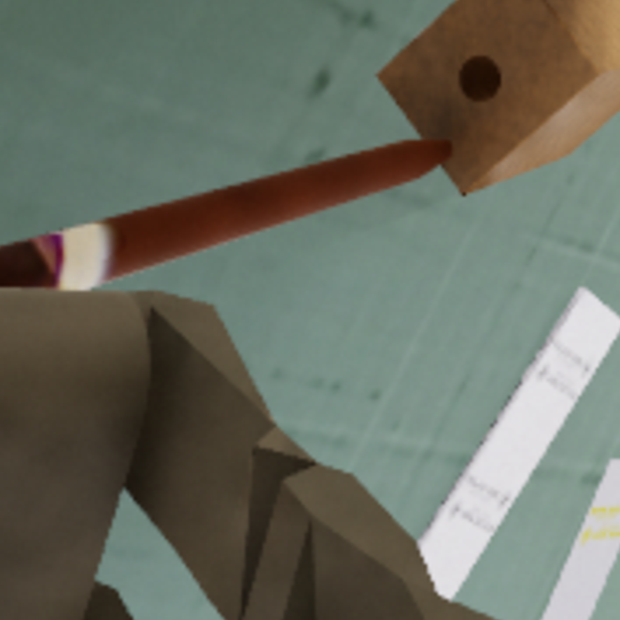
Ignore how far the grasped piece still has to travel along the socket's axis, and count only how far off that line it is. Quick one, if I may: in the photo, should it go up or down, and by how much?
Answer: Up, 9.7 mm
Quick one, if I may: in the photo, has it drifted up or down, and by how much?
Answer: Down, 9.7 mm
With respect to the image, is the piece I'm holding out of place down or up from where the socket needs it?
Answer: down
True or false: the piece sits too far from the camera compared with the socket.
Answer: True
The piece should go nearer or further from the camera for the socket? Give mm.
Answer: Nearer, 9.1 mm.
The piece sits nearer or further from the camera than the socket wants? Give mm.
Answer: Further, 9.1 mm.
